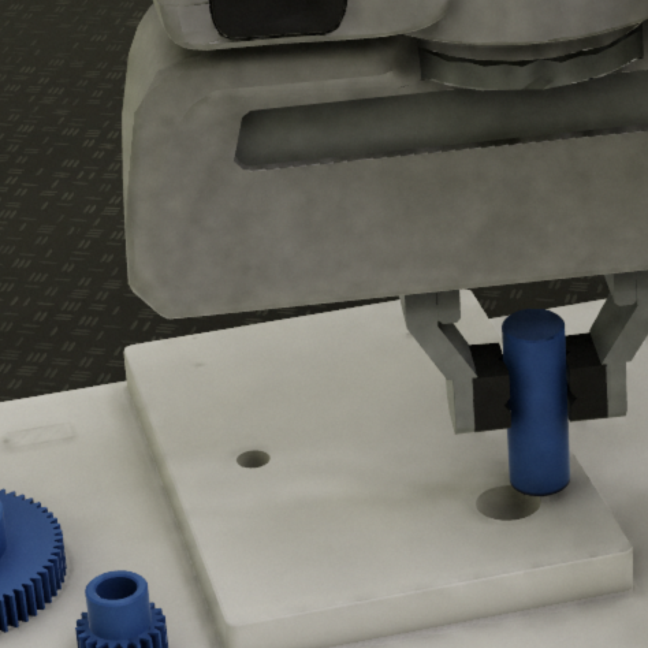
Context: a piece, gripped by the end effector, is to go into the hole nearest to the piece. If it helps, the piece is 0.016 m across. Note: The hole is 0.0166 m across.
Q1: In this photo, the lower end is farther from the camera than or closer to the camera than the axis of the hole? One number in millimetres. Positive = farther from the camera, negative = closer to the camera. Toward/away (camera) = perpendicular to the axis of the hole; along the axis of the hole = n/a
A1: 8.2
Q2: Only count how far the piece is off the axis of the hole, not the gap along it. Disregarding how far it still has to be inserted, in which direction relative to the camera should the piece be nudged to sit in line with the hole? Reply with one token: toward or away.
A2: toward
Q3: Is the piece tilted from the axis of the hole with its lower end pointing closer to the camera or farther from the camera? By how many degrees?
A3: Farther, 3.9 degrees
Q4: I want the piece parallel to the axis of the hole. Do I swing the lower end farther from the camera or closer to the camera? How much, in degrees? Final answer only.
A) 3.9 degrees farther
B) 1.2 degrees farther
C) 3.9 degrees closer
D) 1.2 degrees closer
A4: C
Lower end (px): [540, 479]
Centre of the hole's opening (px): [508, 502]
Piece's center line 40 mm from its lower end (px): [534, 352]
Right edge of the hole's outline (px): [540, 501]
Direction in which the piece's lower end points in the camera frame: [0.08, 0.84, 0.53]
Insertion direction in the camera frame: [0.07, 0.88, 0.47]
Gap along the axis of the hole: 1.5 mm
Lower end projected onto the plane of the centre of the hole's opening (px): [540, 484]
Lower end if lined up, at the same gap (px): [508, 497]
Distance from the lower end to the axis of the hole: 11.8 mm
